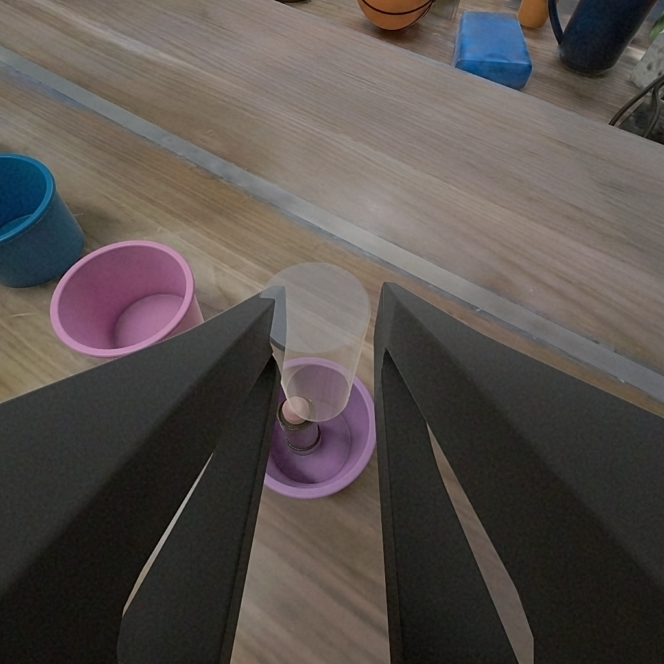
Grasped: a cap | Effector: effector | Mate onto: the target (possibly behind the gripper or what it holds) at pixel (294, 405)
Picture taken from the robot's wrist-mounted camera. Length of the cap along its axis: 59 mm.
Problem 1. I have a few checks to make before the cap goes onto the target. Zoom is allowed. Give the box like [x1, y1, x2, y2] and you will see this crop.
[250, 340, 360, 450]
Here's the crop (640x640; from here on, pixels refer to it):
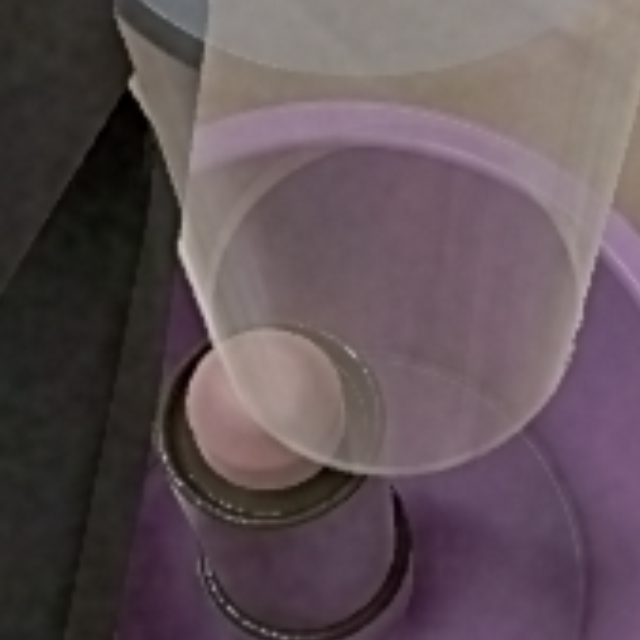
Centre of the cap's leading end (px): x=395, y=302
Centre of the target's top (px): x=260, y=382
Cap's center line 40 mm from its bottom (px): x=397, y=34
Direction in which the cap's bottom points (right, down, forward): [-0.04, 0.41, 0.91]
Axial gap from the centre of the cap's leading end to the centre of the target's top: 24.8 mm
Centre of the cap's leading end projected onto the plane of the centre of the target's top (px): x=395, y=416
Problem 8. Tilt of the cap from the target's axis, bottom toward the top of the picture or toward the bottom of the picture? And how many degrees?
Up, 3 deg
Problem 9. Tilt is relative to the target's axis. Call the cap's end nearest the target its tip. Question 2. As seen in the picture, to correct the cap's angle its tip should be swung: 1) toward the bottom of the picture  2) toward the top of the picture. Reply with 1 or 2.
1
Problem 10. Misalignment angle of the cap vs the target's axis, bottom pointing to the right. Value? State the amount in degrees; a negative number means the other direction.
0
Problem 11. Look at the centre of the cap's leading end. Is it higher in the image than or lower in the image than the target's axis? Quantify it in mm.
Lower, 2.2 mm
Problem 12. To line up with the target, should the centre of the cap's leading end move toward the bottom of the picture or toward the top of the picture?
Up
